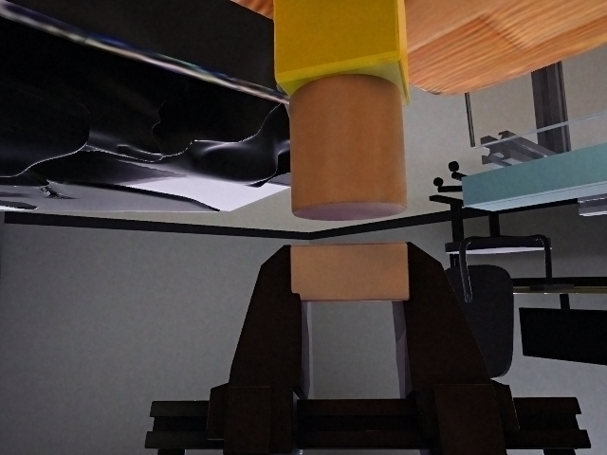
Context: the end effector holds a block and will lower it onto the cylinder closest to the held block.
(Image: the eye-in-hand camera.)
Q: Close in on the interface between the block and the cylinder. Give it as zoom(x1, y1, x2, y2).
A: zoom(210, 140, 440, 370)
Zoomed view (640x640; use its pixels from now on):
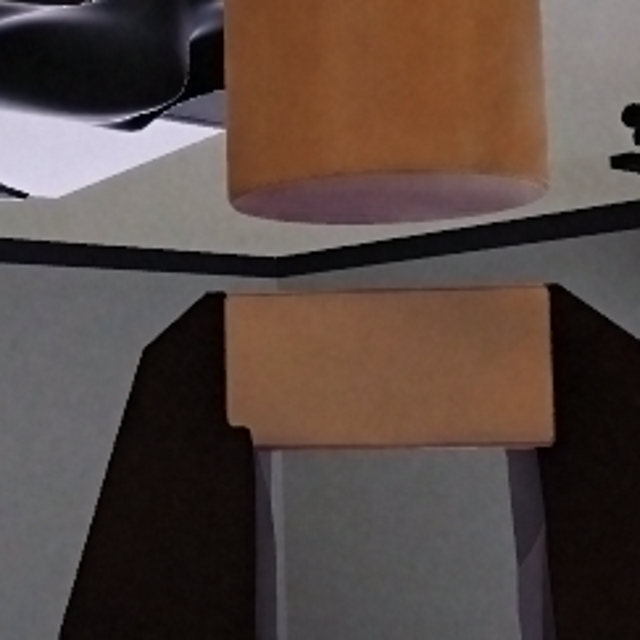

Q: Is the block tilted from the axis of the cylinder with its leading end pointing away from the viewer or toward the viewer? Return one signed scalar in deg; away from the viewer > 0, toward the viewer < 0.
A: 3

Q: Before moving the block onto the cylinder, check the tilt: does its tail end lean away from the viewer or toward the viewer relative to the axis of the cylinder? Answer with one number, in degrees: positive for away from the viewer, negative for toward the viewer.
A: -3

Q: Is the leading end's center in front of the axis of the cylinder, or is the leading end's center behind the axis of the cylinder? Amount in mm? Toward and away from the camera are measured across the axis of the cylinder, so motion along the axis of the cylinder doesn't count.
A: Behind, 16.7 mm

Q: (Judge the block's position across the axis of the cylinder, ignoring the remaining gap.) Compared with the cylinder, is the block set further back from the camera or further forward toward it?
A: Further back

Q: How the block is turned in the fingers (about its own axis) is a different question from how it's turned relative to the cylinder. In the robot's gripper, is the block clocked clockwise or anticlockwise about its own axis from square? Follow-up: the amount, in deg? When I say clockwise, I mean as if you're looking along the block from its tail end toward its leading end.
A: Anticlockwise, 2°
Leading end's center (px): (384, 305)
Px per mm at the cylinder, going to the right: 11.1

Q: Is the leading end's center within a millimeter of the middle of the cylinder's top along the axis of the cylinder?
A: No
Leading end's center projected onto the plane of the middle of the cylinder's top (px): (381, 228)
